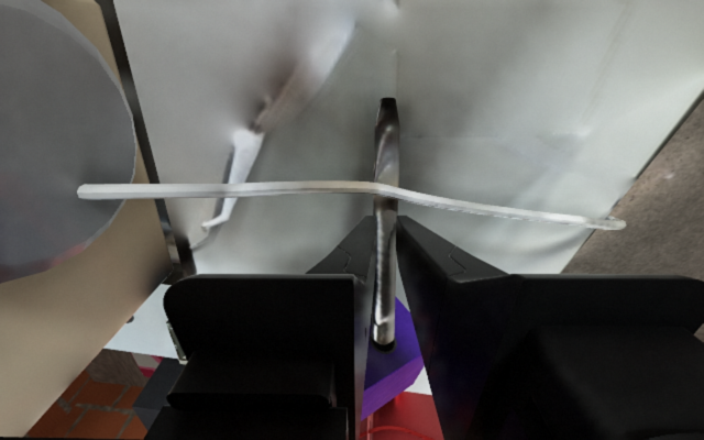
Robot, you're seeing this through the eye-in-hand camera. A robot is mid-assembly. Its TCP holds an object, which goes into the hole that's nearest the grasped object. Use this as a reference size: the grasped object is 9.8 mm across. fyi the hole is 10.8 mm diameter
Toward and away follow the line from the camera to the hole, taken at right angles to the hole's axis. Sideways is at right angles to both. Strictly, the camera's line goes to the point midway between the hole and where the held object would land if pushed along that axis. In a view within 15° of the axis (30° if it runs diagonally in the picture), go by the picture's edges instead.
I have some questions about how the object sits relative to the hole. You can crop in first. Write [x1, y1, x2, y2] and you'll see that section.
[310, 240, 450, 380]
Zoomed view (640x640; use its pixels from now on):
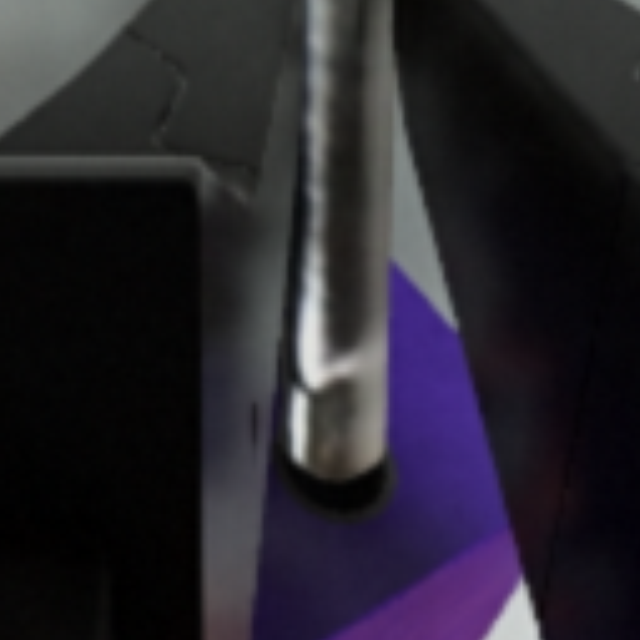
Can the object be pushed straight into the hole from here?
Not yet. Tilt the object's rear end 19° to the right and 19° nearer to the camera, pivoting on its leading end. Shift the object 5.1 mm further from the camera. Then slide it straight in.
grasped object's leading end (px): [332, 461]
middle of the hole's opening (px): [335, 461]
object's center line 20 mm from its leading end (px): [336, 267]
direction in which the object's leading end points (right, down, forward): [0.00, 0.99, 0.16]
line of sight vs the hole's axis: 36°
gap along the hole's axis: 6.9 mm
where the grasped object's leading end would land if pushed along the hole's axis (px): [315, 501]
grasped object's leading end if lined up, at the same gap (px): [351, 422]
